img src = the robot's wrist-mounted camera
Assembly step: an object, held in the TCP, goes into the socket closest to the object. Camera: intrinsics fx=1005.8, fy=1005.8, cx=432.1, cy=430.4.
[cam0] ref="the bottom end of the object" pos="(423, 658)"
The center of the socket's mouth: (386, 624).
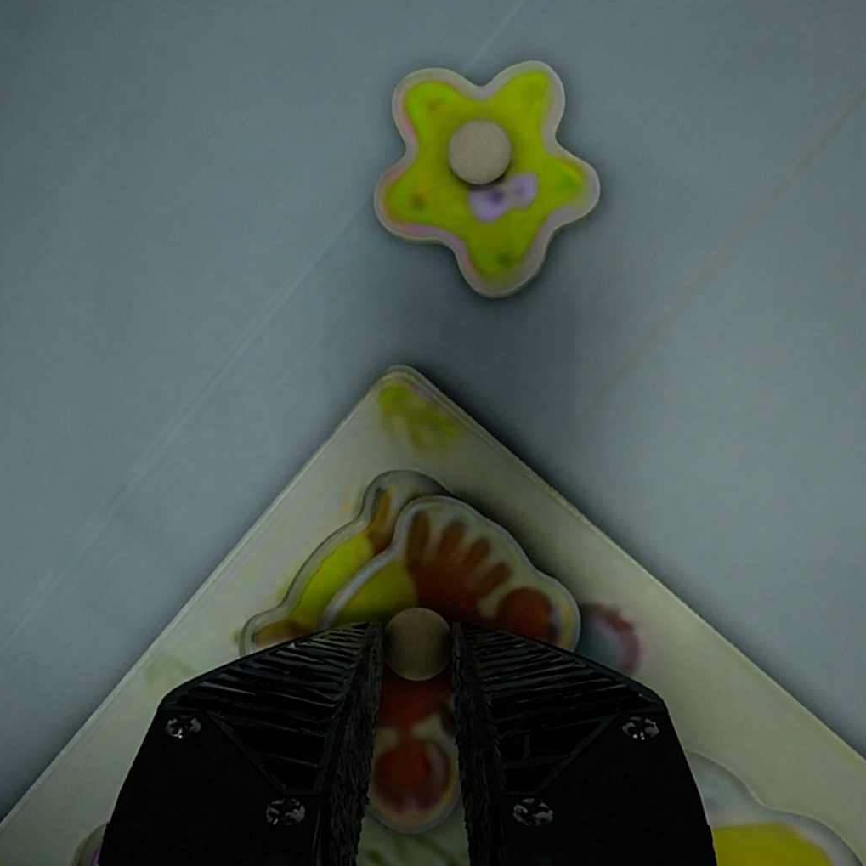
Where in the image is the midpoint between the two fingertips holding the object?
(417, 645)
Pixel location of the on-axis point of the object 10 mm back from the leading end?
(423, 656)
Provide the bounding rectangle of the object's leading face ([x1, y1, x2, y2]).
[262, 499, 577, 831]
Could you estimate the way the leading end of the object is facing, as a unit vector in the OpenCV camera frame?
[-0.01, 0.26, 0.96]
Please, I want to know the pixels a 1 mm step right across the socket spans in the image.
4.7
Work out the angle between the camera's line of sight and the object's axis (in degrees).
3°
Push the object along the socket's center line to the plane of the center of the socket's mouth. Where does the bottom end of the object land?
(432, 648)
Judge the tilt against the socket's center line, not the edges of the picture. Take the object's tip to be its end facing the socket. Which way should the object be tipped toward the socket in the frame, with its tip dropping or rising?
rising
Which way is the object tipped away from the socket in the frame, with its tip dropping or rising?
dropping
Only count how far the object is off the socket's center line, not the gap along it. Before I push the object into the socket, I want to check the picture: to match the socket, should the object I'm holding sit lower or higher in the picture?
higher
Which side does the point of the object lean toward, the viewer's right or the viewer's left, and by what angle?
The viewer's left, 10°
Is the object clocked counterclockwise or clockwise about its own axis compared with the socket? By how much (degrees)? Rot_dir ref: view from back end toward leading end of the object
counterclockwise, 4°
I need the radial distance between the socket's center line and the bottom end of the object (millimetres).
11 mm
